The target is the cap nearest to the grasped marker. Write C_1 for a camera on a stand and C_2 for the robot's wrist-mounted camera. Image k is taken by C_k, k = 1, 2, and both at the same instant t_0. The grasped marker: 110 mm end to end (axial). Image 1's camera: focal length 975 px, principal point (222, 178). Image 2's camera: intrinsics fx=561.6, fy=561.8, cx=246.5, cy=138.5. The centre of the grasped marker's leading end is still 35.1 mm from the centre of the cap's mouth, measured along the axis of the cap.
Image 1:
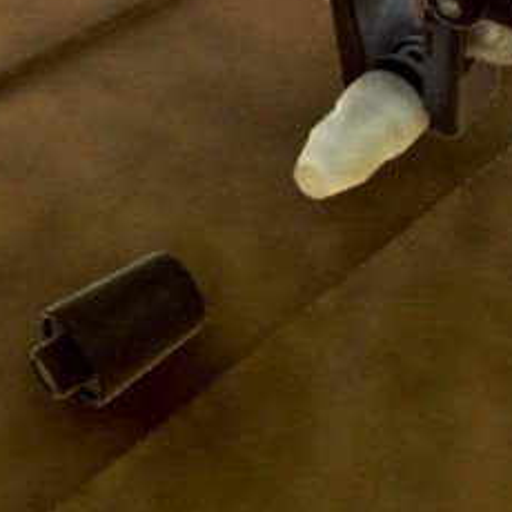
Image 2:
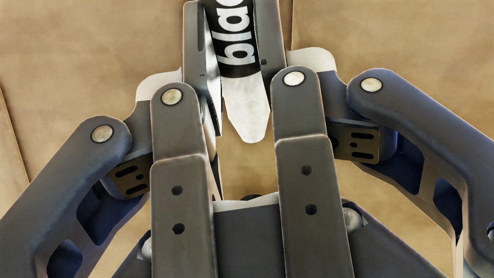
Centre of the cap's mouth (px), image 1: (178, 289)
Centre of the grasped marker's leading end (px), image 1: (310, 181)
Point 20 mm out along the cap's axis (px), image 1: (262, 235)
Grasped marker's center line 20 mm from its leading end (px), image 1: (367, 127)
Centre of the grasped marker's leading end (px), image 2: (253, 135)
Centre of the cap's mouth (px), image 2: (256, 207)
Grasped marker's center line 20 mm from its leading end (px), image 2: (244, 86)
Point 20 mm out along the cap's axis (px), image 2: (258, 166)
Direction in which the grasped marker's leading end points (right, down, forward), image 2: [0.15, 0.79, 0.59]
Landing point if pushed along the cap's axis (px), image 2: (249, 211)
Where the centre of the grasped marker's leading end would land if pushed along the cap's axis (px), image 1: (167, 272)
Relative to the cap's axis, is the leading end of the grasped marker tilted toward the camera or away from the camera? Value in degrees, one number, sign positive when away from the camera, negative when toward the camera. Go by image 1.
-5
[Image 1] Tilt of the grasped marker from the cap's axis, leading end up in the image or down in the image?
Down
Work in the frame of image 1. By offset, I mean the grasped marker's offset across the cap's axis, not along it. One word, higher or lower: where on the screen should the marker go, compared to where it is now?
lower
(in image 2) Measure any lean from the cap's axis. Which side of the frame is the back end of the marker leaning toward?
Left
